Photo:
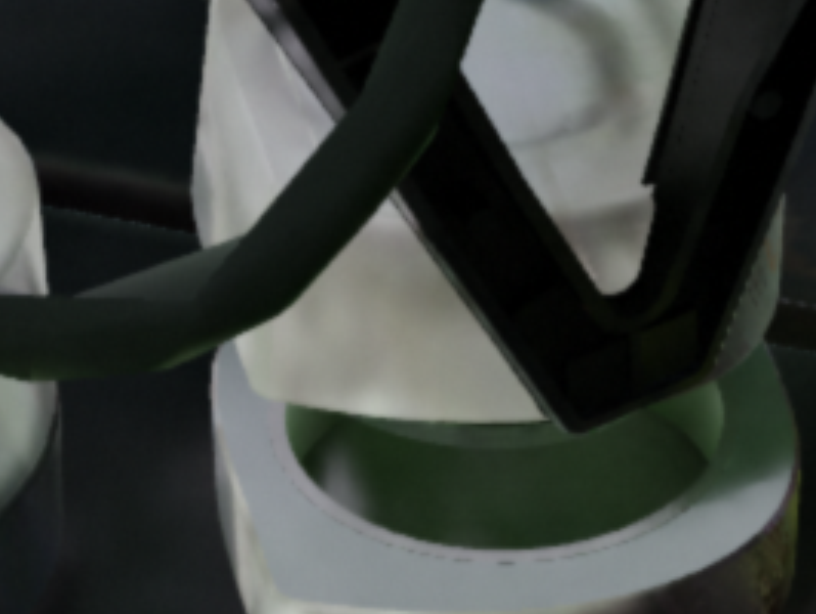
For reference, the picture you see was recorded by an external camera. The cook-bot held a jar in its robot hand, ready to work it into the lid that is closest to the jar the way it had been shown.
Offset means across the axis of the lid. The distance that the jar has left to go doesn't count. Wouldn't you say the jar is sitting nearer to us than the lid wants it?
No

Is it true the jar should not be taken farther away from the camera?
Yes

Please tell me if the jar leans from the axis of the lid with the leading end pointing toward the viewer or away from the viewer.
toward

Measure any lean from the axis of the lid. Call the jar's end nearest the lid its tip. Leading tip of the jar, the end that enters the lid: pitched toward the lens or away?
Toward the lens

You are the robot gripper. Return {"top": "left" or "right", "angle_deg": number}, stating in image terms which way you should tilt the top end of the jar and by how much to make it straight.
{"top": "left", "angle_deg": 4}

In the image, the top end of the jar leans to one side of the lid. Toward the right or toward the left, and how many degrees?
Toward the right, 4°
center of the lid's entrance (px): (503, 410)
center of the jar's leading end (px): (476, 328)
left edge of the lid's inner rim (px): (283, 411)
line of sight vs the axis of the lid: 52°
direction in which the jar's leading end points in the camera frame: [-0.07, 0.83, 0.55]
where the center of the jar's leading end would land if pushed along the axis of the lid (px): (476, 383)
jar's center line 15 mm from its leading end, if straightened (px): (475, 188)
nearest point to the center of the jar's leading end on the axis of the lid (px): (503, 354)
